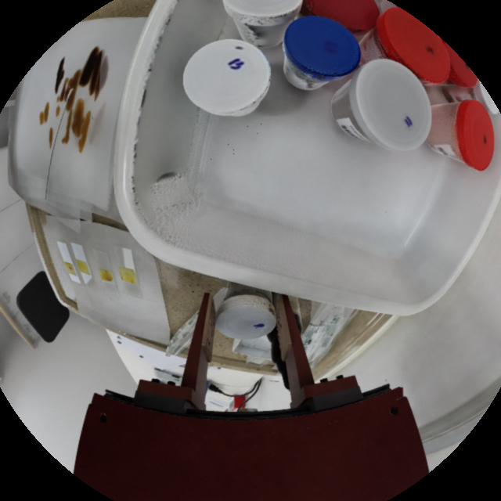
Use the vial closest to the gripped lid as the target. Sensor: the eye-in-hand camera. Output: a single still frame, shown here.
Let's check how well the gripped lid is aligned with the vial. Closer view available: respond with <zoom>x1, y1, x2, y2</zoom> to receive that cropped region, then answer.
<zoom>180, 260, 290, 370</zoom>
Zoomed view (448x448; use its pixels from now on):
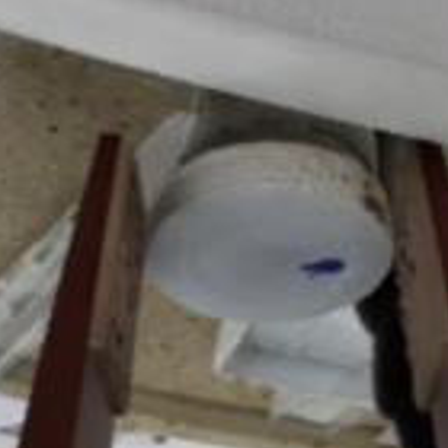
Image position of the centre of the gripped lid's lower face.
(268,220)
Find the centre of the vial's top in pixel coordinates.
(275,194)
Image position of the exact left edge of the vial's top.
(172,184)
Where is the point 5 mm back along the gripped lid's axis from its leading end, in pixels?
(269,243)
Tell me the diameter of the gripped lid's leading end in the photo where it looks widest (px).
241
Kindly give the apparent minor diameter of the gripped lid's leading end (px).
144
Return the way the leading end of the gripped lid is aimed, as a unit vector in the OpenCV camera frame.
[-0.04, -0.56, 0.83]
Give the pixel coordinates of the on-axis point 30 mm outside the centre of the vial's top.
(263,326)
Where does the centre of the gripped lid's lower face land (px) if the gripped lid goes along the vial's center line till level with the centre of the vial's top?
(272,181)
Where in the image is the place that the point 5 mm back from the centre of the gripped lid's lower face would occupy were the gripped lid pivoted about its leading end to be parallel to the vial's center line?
(266,242)
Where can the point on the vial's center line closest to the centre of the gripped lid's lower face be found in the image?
(271,233)
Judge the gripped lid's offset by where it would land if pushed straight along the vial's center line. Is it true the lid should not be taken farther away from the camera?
No
